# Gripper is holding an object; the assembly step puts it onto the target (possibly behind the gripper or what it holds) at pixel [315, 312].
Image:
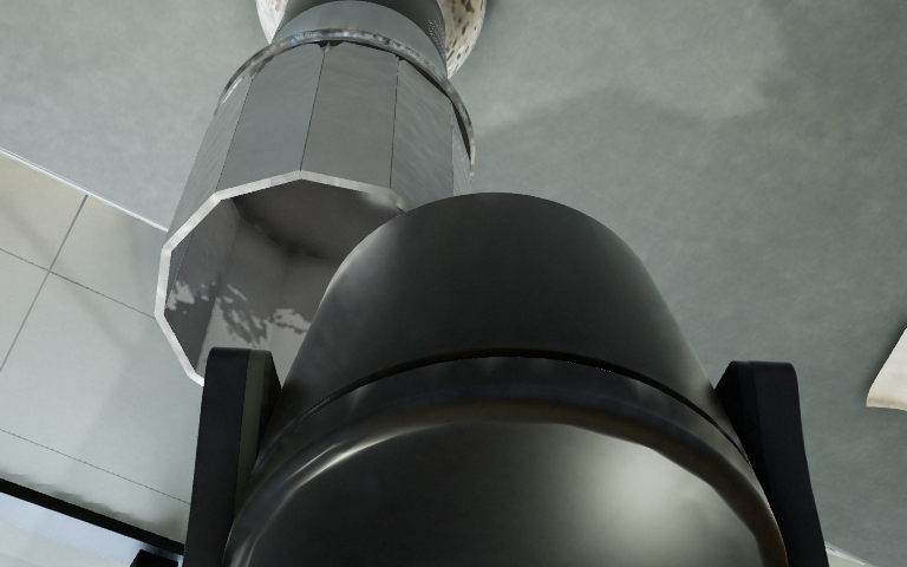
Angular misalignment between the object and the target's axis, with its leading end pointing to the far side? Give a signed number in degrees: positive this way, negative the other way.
3.8
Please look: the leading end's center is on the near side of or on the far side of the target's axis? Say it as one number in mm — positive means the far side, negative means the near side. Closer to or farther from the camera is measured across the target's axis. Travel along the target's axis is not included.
-4
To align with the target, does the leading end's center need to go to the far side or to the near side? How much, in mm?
far side, 4 mm
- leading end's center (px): [490, 344]
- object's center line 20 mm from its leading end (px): [496, 433]
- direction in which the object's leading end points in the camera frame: [-0.01, -0.52, 0.85]
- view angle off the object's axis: 34.8°
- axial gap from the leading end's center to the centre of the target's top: 11 mm
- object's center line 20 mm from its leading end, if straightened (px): [496, 441]
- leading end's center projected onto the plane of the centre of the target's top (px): [487, 301]
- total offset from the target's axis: 27 mm
